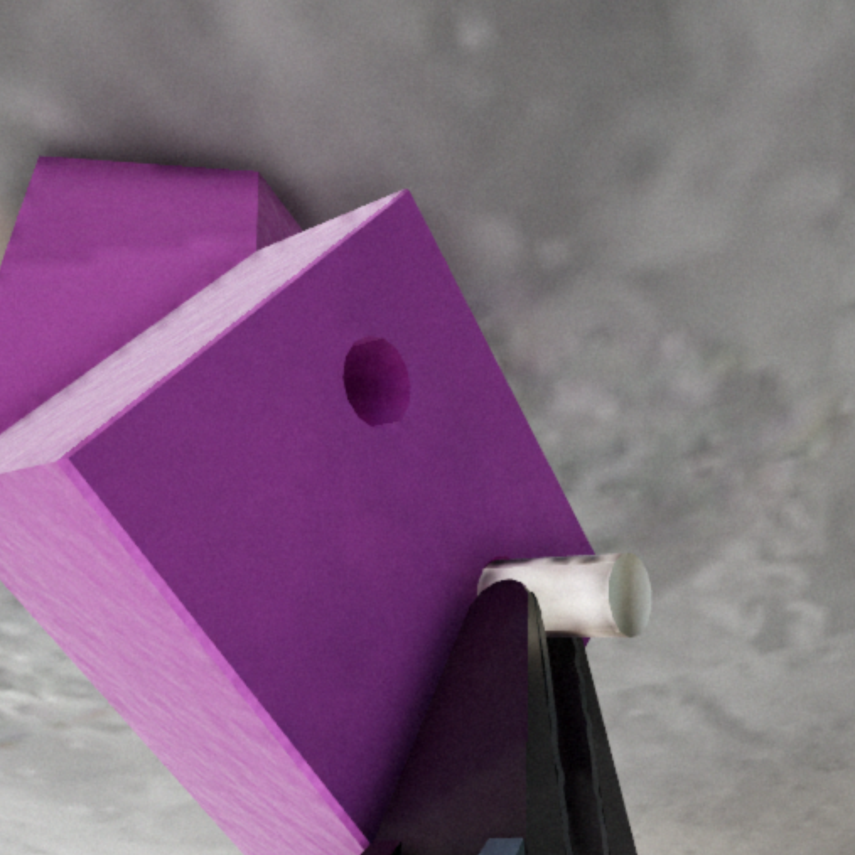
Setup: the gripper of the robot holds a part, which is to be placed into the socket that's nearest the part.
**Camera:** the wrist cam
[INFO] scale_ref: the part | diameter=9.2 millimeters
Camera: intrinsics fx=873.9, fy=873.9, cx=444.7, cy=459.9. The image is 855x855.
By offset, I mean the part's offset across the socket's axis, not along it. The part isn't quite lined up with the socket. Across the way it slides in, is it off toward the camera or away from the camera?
toward
